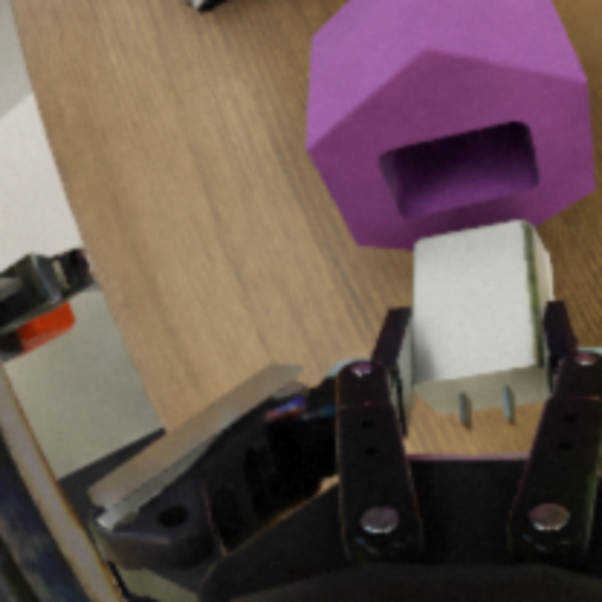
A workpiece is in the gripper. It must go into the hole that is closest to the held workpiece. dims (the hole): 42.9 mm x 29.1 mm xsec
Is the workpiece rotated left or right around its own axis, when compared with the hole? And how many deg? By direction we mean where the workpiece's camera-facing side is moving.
Left, 9 degrees
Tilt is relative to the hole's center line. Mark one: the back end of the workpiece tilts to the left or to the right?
left
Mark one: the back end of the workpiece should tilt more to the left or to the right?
right
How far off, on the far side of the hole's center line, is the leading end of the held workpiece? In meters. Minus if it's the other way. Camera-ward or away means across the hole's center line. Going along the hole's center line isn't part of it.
0.029
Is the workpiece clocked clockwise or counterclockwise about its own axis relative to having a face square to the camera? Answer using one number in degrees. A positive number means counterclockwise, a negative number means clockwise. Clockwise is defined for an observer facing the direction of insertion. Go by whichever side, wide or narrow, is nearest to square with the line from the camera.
18
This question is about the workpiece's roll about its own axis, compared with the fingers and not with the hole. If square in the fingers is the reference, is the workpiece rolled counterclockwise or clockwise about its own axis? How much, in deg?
Counterclockwise, 17 degrees
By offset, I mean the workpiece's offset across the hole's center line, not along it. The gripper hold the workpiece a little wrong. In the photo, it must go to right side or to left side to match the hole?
Left side
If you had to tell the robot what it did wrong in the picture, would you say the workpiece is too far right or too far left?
I'd say it's too far right.
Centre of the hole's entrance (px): (461, 171)
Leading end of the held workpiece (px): (482, 250)
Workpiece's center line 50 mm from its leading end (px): (486, 399)
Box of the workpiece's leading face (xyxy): [415, 217, 549, 280]
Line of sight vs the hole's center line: 46 degrees
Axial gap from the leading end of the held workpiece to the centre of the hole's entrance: 0.007 m
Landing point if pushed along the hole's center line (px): (479, 232)
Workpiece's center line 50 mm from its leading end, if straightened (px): (511, 397)
